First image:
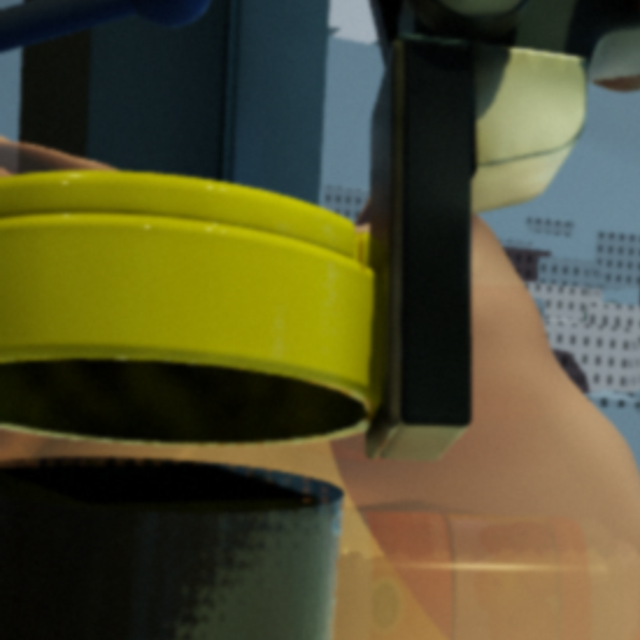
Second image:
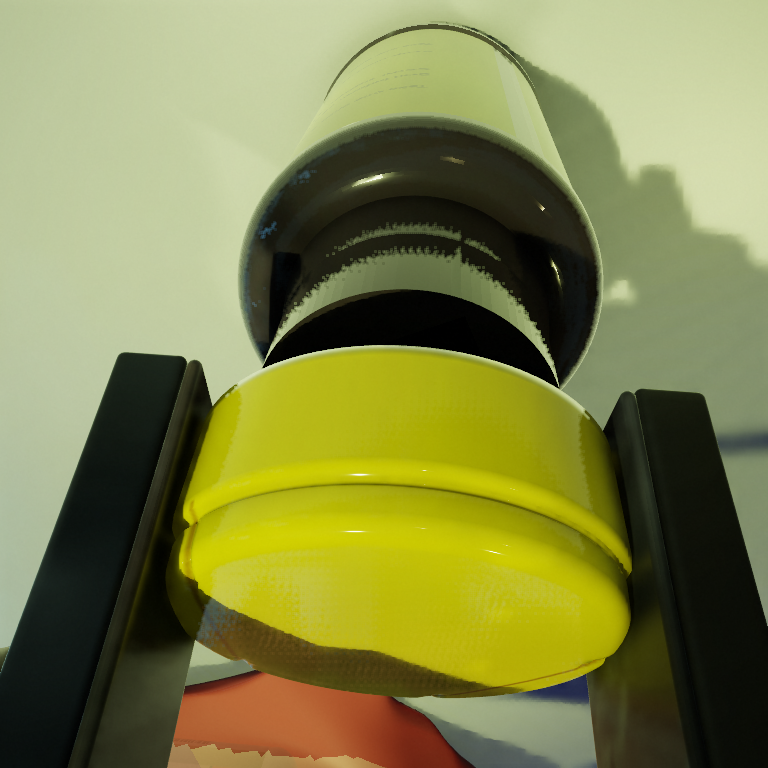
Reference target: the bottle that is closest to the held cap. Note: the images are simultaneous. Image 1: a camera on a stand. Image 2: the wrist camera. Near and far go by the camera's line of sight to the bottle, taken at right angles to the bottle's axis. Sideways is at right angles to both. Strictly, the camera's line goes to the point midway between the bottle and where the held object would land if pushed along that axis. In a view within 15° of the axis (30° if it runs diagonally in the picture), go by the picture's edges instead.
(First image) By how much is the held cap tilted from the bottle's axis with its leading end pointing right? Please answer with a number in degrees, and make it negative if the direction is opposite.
0

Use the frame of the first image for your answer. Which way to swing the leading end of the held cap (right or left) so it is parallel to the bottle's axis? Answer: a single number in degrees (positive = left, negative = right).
0

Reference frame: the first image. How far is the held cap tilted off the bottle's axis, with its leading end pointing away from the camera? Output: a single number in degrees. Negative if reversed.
-18

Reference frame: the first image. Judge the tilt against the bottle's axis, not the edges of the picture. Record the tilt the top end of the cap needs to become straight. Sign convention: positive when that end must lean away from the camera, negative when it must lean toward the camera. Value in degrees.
-18°

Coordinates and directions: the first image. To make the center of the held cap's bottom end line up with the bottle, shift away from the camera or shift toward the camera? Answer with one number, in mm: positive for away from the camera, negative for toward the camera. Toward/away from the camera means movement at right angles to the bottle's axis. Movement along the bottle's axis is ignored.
-0.9

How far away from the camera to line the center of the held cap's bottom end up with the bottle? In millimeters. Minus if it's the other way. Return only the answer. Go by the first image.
-0.9
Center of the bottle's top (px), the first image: (155, 480)
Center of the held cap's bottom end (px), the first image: (160, 406)
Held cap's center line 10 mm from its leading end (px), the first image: (166, 301)
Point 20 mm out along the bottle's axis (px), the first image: (168, 263)
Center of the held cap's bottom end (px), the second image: (402, 477)
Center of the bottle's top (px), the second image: (406, 428)
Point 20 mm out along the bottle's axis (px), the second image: (396, 575)
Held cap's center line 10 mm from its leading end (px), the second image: (396, 572)
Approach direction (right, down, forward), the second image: [0.07, -0.56, 0.82]
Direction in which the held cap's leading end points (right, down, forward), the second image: [0.08, -0.79, 0.61]
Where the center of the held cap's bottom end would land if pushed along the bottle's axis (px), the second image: (405, 435)
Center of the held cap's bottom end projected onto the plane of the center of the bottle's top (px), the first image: (156, 479)
